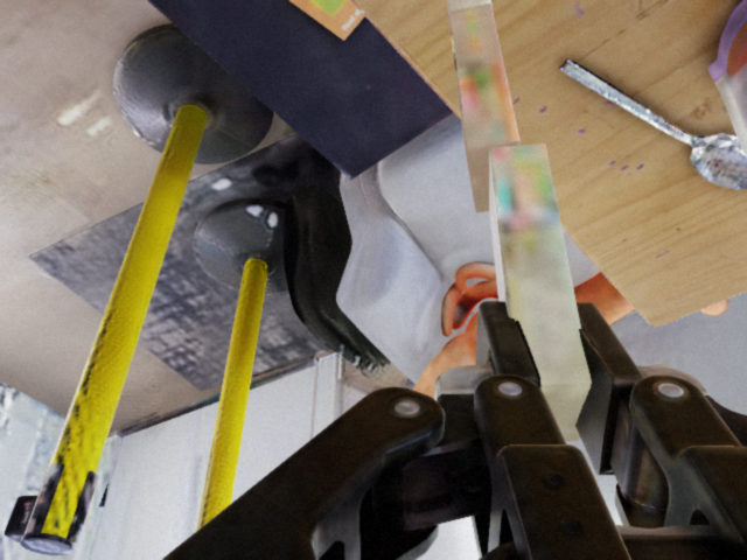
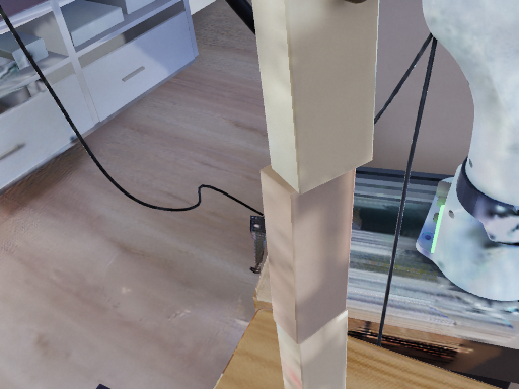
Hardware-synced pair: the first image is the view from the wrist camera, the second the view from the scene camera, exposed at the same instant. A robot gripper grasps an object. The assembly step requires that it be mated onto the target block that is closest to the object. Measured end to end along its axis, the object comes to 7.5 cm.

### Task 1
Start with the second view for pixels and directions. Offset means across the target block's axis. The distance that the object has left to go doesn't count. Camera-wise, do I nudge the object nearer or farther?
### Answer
farther

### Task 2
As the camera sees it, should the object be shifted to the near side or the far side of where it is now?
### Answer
the far side

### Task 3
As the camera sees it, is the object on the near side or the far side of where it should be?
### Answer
the near side

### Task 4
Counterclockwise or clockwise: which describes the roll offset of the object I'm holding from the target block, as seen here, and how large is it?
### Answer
Clockwise, 6°.

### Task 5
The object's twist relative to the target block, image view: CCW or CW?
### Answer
CW

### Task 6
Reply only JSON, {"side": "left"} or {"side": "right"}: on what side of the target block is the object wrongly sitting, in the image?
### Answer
{"side": "right"}

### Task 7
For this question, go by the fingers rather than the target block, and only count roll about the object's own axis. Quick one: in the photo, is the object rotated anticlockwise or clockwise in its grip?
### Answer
It's rotated anticlockwise in its grip.

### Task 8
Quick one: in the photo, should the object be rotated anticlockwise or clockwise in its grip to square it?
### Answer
It should be rotated clockwise in its grip.

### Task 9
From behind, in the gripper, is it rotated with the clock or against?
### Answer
against
